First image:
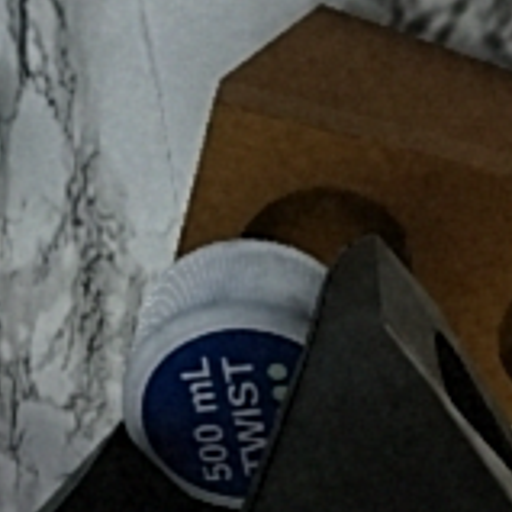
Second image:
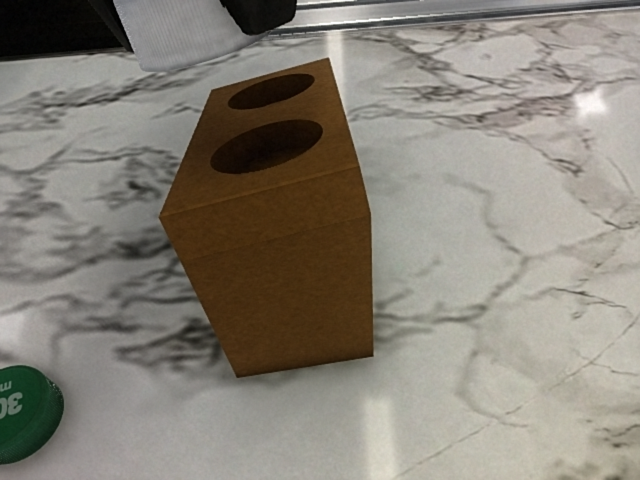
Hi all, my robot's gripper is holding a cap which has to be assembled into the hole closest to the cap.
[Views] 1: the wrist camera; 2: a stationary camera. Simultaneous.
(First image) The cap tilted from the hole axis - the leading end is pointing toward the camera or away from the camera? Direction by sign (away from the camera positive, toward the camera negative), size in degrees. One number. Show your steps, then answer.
If it were straight, the cap would be seen about 35° from end-on
It's seen about 36° from end-on
Its tail end leans 36 - 35 = 1° away from the camera, so its leading end points toward the camera
Answer: -1
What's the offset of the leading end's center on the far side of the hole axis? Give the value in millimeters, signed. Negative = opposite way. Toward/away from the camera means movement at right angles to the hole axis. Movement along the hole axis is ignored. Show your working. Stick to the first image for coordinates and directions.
The first image: leading end at (249, 338), hole at (322, 269)
The second image: leading end at (207, 47), hole at (266, 144)
Let g be the gap along the axis, d the offset away from the first image's camera, and s the offset to the right in the first image
s ≈ -11.6 mm
In the first image it looks 8.3 mm out along the axis: 0.5 g + 0.86 d + 0.08 s = 8.3
In the second image it looks 24.1 mm out along the axis: 0.94 g + 0.05 d + 0.35 s = 24.1
Solving: g = 30.3 mm, d = -6.9 mm
Answer: -6.9
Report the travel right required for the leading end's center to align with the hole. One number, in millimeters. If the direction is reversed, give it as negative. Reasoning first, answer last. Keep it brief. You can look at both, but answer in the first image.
Leading end at (249, 338), hole at (322, 269)
Gap along the axis ≈ 30.4 mm
Pushed straight in, it lands at (256, 235)
Its miss has a component of 65.3 px left
Scale that way ≈ 5.62 px/mm
Offset = 65.3 / 5.62 = 11.6 mm
Answer: 11.6
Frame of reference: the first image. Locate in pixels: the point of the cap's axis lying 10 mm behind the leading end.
(246, 386)
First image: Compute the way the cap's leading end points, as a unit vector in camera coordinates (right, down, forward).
[0.06, -0.33, 0.94]
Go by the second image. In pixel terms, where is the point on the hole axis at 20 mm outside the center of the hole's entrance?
(242, 73)
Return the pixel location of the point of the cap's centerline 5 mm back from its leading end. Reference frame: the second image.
(199, 24)
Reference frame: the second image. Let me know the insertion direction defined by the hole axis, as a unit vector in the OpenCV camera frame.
[0.25, 0.81, 0.53]
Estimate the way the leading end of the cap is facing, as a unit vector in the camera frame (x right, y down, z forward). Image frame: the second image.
[0.24, 0.81, 0.53]
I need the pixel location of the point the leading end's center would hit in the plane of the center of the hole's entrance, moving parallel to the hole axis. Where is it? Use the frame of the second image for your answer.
(251, 168)
